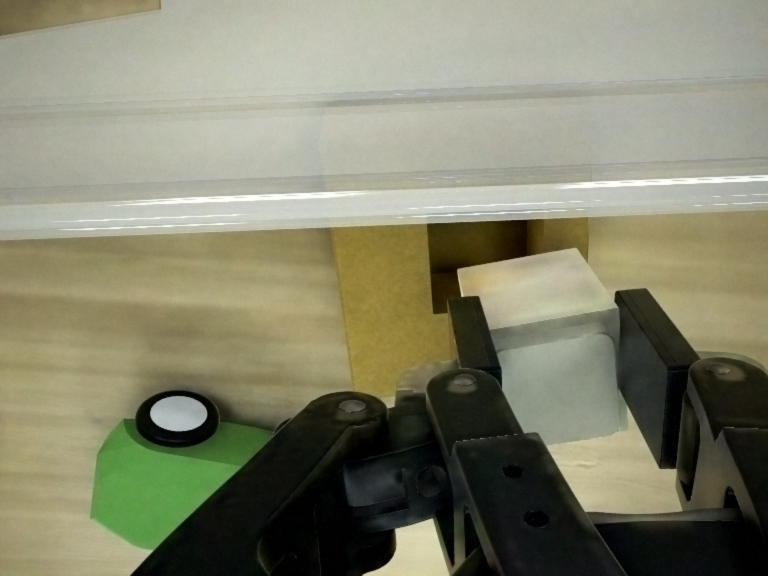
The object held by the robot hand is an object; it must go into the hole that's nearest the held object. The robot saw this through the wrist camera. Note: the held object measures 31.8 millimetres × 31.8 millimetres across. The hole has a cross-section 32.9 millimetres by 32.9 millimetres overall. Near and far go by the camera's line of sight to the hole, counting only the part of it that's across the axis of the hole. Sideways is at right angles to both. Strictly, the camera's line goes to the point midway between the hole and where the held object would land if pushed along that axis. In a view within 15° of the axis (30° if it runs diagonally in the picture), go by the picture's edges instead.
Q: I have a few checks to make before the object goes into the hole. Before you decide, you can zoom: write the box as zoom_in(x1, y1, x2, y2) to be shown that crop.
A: zoom_in(300, 60, 700, 460)
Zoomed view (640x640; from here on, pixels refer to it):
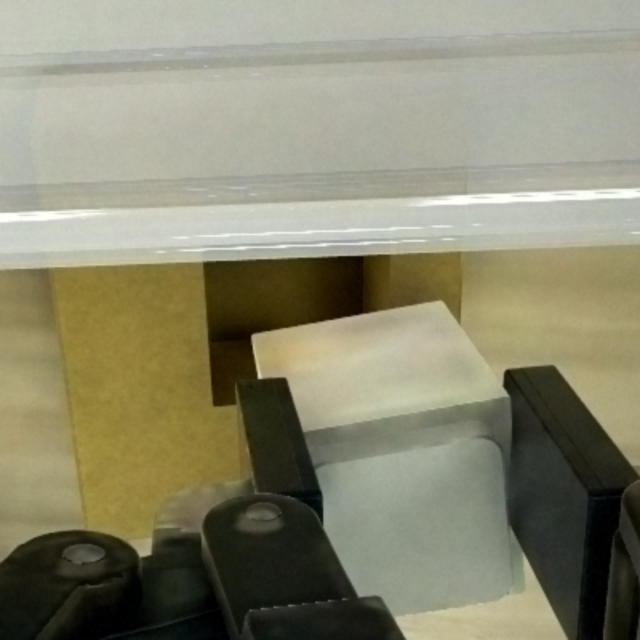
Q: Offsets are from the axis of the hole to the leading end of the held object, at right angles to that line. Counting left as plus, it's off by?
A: -5.5 mm
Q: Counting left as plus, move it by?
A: 5.5 mm
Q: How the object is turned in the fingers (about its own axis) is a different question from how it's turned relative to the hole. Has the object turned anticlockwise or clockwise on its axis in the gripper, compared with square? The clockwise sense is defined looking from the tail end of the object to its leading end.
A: anticlockwise
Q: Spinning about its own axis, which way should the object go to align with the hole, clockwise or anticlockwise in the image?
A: It should go clockwise.
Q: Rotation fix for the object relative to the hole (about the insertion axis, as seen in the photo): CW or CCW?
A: CW
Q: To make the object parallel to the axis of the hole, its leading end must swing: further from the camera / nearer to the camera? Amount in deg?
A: 5.9° nearer
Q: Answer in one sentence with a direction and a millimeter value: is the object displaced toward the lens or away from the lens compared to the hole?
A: It is displaced 8.7 mm away from the lens.
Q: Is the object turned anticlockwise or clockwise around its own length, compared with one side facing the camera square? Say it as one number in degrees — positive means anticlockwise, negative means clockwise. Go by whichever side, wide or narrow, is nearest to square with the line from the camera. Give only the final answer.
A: -12.8
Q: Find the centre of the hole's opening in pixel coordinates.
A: [298, 321]
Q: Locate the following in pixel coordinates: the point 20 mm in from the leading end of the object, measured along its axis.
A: [379, 456]
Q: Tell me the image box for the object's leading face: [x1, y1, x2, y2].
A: [250, 299, 459, 498]
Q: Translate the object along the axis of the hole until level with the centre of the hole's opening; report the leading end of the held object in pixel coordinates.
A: [339, 352]
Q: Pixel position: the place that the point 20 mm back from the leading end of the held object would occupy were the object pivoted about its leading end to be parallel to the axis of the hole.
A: [380, 468]
